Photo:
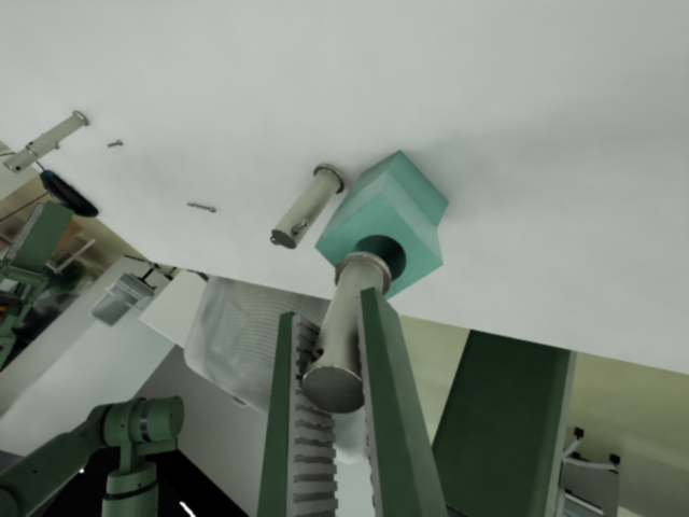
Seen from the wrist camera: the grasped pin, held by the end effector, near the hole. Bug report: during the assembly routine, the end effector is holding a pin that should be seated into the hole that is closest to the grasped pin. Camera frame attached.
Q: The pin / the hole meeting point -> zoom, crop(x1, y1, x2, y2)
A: crop(270, 170, 500, 400)
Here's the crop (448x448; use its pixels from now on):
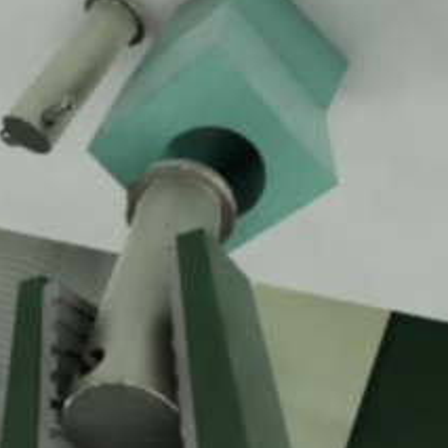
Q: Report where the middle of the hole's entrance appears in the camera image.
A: (210,176)
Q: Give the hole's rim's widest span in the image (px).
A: 109 px
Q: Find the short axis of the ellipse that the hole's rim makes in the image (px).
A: 95 px
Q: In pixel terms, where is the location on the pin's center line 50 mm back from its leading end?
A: (143,357)
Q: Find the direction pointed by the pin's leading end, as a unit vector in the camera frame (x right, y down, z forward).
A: [0.17, -0.45, 0.87]
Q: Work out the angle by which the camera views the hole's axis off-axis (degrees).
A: 28°
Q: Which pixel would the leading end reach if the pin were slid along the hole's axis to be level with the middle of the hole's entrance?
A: (189,171)
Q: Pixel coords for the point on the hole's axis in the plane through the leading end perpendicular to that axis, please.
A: (204,212)
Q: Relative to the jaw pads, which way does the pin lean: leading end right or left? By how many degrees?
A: 0°
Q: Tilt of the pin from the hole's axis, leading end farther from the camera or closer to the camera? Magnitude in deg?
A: Farther, 1°
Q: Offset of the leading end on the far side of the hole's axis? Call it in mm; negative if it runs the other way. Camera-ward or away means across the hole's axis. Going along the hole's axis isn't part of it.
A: -0.1
